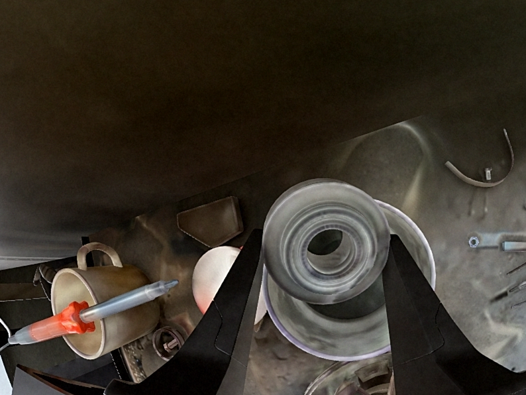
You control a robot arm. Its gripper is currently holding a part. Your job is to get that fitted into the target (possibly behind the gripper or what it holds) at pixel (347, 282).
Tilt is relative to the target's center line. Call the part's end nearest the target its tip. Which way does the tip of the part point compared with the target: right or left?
Left
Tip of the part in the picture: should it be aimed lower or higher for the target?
lower
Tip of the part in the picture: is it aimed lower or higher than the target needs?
higher
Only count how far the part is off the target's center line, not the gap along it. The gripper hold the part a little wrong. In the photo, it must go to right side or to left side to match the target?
Right side
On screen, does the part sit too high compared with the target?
Yes
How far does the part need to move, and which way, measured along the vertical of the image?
23.6 mm toward the bottom
